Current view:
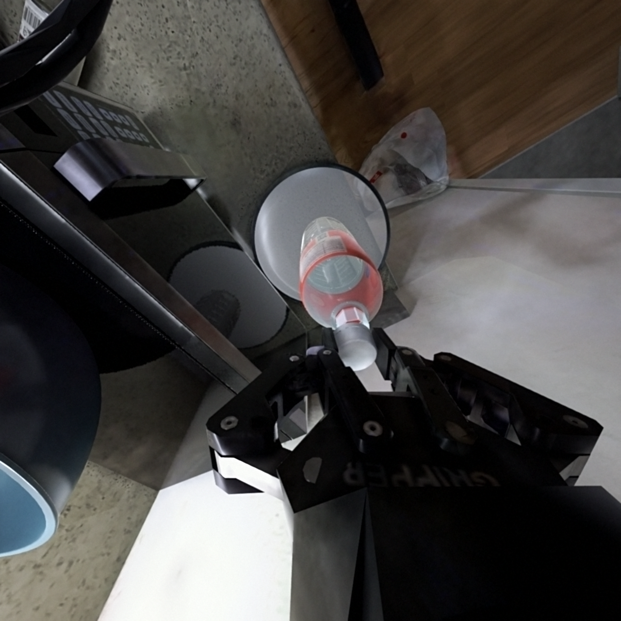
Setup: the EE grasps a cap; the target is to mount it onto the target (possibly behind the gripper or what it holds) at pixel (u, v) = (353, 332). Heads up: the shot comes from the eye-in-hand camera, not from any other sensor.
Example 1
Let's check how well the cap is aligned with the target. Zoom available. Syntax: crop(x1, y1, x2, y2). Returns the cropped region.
crop(310, 290, 410, 390)
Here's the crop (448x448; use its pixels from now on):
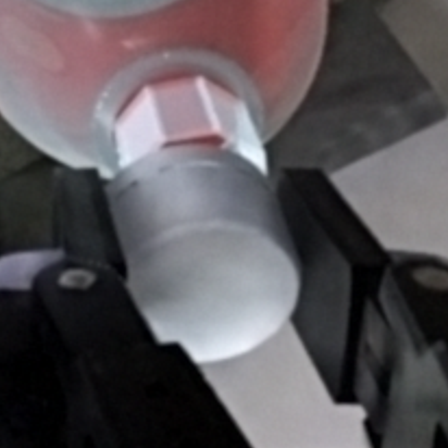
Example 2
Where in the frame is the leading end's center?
(183, 215)
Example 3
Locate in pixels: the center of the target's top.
(196, 188)
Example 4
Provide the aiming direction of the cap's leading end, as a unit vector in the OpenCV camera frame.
[-0.02, -0.54, 0.84]
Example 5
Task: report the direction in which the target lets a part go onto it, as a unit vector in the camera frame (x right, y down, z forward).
[-0.01, -0.51, 0.86]
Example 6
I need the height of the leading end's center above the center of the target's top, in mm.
3.5 mm
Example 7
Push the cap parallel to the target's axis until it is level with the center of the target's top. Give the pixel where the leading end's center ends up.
(180, 203)
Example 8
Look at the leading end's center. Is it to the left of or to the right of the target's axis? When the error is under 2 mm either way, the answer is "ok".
Left
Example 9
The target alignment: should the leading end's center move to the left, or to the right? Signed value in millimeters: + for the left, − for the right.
-3.3
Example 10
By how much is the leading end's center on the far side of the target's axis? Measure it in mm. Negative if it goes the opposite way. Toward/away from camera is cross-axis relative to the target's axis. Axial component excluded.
2.3
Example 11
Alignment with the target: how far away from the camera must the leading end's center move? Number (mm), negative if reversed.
-2.3
